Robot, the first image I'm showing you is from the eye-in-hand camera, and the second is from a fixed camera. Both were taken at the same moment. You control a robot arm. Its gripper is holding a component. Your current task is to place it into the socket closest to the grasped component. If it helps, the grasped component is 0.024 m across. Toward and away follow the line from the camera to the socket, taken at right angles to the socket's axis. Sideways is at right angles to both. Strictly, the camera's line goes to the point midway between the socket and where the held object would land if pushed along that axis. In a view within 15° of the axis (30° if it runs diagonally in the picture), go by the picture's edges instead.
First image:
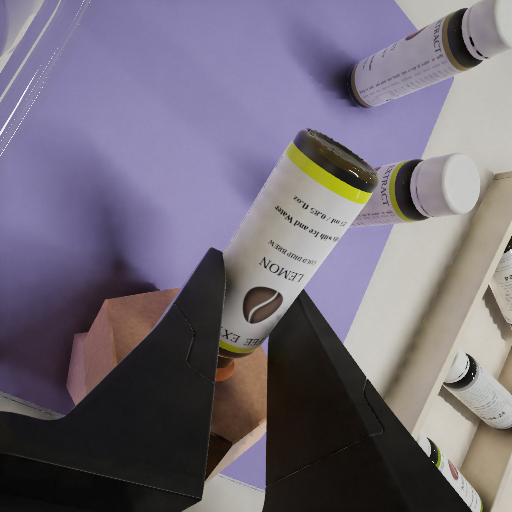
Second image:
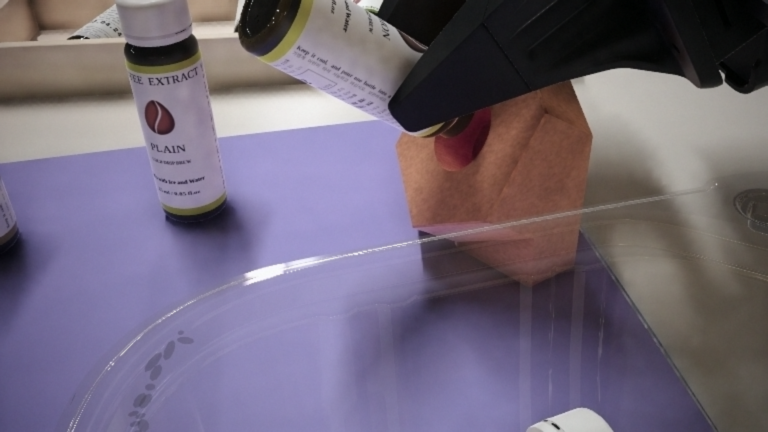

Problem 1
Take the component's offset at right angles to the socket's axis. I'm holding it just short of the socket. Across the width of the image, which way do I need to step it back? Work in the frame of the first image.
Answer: To the left.
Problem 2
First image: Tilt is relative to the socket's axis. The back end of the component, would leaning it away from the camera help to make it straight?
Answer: Yes
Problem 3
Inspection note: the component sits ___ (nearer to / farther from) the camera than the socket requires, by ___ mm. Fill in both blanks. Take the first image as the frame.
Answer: Nearer to, 4.2 mm
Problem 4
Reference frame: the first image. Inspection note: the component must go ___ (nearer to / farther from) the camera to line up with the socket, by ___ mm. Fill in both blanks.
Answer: Farther from, 4.2 mm
